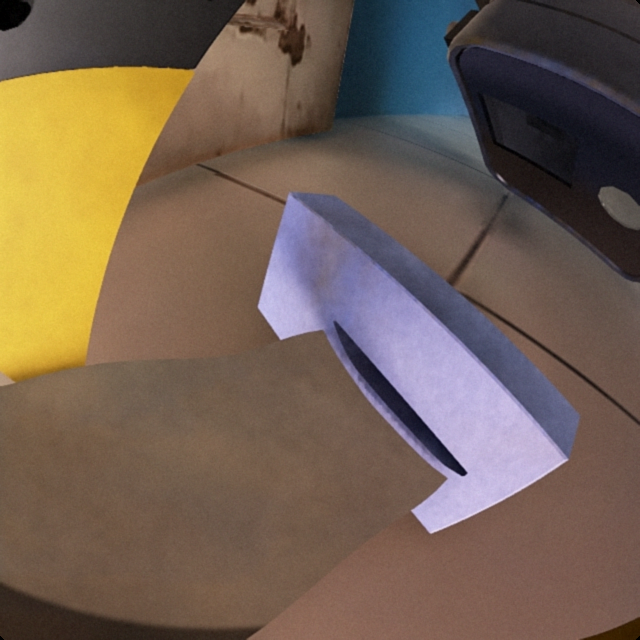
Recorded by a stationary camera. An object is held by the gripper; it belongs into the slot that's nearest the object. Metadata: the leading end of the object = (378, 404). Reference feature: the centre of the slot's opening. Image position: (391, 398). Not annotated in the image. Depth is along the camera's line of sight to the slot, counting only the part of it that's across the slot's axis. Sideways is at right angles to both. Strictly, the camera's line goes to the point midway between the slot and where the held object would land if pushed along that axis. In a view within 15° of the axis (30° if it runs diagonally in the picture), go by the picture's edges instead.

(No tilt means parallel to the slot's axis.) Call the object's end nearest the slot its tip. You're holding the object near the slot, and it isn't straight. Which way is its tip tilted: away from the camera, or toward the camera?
away

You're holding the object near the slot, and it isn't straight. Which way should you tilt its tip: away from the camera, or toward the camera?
toward

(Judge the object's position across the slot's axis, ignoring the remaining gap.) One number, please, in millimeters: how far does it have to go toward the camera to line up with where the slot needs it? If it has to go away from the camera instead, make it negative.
+3.5 mm

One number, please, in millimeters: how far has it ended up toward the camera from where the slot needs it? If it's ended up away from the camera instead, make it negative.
-3.5 mm

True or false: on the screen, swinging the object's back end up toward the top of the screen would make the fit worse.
True

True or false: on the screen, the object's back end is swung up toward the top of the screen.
True

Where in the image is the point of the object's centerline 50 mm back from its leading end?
(208, 468)

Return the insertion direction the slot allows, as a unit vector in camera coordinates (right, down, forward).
[0.77, -0.19, 0.61]

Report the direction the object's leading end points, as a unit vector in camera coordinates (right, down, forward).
[0.73, -0.07, 0.68]

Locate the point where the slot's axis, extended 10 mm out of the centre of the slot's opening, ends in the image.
(367, 412)

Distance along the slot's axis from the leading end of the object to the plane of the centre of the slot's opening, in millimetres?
2.1 mm

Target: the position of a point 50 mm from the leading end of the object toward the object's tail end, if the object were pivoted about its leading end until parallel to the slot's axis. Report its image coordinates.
(208, 485)

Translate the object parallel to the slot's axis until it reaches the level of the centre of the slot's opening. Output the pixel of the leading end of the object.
(383, 401)

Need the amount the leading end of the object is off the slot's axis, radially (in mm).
3.6 mm
